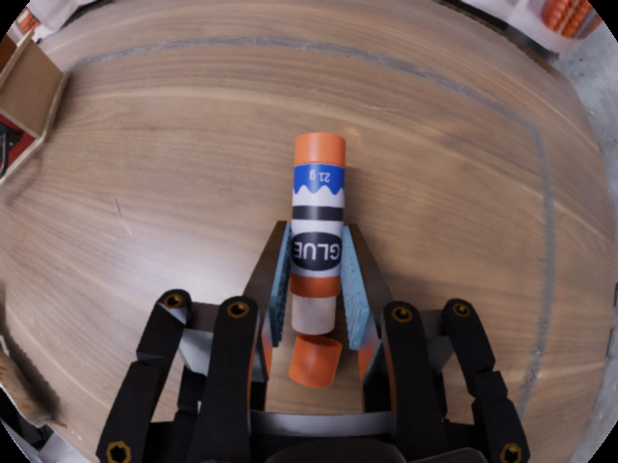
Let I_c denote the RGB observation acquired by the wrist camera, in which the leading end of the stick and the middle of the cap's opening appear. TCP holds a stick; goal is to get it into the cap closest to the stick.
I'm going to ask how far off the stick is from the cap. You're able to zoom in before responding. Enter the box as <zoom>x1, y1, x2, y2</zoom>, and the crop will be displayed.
<zoom>210, 170, 430, 390</zoom>
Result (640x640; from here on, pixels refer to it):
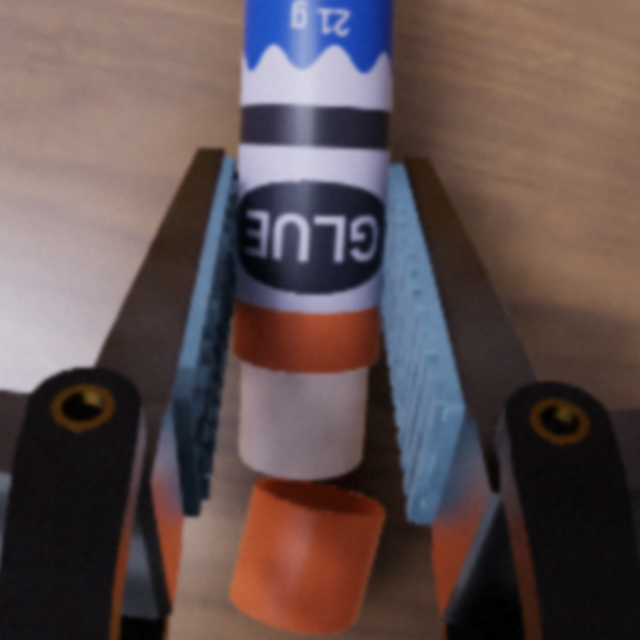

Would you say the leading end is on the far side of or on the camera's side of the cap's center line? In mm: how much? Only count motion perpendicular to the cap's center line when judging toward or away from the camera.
Unclear from this view: somewhere between 14.0 mm to the camera's side and 2.0 mm to the camera's side. I'd look again from closer, or from another side.

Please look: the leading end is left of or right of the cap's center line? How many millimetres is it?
5.6 mm left

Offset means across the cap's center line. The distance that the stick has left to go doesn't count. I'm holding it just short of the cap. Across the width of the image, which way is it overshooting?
To the left.

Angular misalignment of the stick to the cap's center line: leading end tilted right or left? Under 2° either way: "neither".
Right

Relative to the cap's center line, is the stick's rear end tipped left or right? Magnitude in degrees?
9° left

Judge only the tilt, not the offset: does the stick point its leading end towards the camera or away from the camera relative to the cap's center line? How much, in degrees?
16° away
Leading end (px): (300, 453)
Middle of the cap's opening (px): (320, 496)
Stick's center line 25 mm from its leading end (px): (306, 326)
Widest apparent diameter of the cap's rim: 119 px
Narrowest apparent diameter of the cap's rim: 24 px
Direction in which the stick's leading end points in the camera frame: [-0.04, 1.00, 0.05]
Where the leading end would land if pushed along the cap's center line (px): (290, 495)
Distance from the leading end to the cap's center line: 7.5 mm
